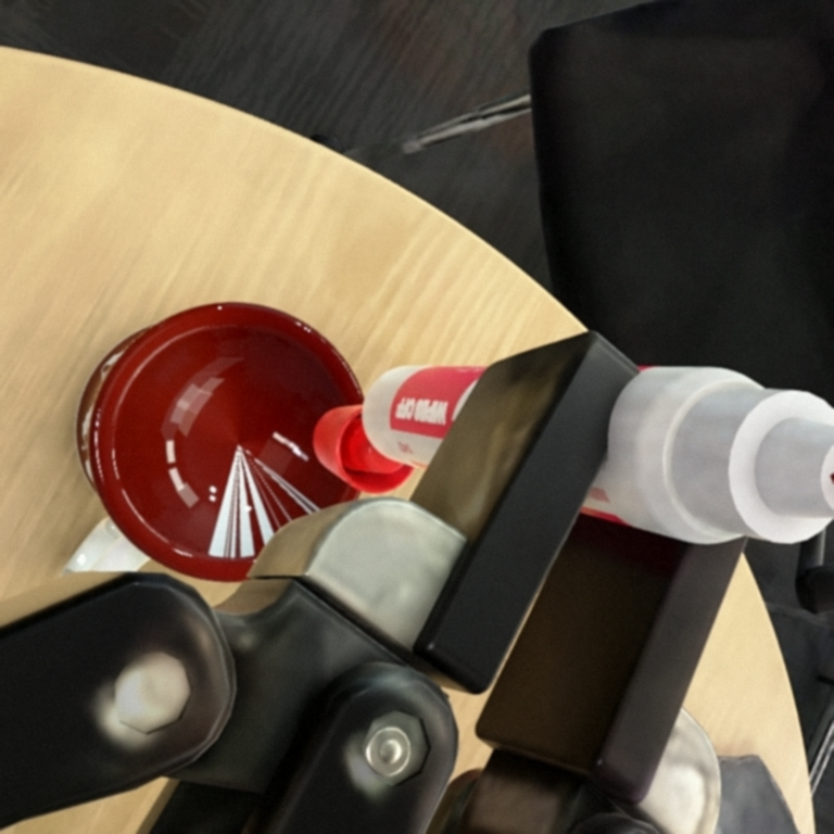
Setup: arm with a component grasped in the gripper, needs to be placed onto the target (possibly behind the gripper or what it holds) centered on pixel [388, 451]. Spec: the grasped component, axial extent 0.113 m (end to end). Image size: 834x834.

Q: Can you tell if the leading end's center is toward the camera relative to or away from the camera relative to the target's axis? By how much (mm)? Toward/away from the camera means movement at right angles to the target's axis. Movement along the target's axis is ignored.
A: Toward, 2.5 mm
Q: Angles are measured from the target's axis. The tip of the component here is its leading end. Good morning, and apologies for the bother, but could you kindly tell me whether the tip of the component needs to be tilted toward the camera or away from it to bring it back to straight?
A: Toward
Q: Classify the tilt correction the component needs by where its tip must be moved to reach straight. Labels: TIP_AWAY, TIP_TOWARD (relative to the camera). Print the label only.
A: TIP_TOWARD
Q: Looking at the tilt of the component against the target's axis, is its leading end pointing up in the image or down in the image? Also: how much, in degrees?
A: Up, 1°
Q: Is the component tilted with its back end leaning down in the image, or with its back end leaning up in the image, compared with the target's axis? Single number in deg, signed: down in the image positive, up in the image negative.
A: +1
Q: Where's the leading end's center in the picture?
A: (406, 414)
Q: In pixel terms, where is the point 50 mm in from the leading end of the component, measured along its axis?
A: (524, 430)
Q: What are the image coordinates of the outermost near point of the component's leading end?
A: (361, 406)
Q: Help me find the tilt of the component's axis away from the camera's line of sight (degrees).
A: 19°
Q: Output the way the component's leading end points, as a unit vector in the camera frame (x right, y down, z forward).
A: [-0.33, -0.05, 0.94]
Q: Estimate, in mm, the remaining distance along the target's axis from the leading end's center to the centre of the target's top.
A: 12.1 mm
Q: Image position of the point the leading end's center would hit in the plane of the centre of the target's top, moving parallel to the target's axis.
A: (383, 411)
